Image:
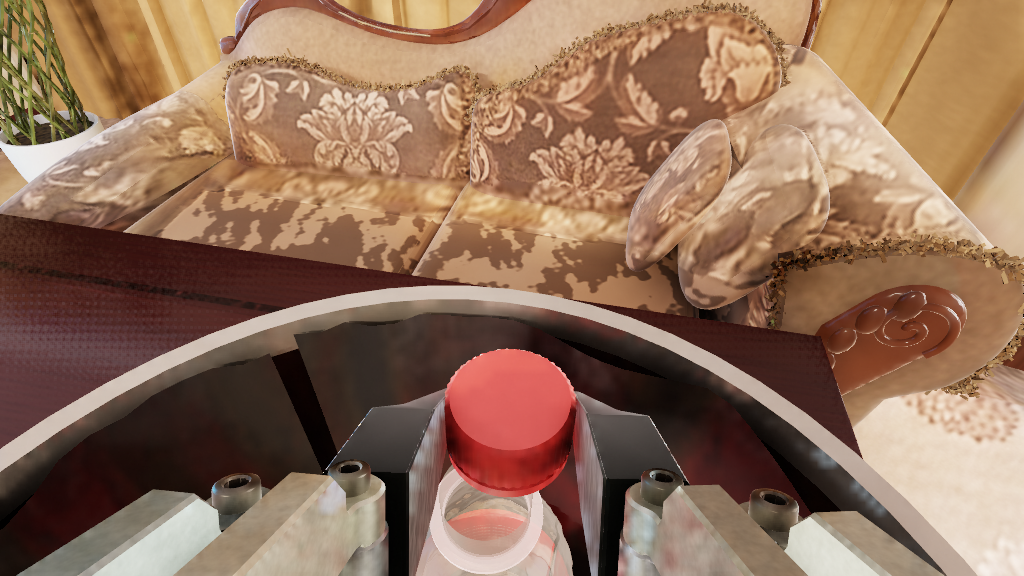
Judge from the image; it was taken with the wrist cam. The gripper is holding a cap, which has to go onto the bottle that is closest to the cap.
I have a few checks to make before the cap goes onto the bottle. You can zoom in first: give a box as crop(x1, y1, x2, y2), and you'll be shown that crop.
crop(390, 276, 690, 576)
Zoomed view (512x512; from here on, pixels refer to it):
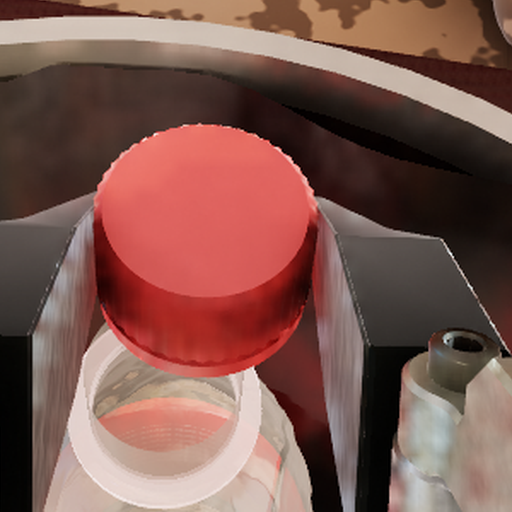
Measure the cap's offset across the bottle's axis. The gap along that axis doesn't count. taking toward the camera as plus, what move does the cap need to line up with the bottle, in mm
+4 mm
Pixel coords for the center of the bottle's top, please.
(164, 399)
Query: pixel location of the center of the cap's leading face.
(202, 275)
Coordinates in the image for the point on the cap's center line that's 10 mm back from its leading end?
(204, 236)
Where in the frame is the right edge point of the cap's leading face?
(307, 275)
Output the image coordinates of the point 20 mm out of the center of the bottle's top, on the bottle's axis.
(163, 340)
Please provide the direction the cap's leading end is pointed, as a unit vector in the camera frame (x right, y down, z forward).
[-0.03, 0.74, 0.67]
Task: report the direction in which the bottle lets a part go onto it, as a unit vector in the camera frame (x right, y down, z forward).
[-0.02, 0.74, 0.67]
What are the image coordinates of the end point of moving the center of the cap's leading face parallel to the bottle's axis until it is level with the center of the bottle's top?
(199, 378)
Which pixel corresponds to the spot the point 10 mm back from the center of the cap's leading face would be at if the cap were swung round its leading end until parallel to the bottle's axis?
(203, 235)
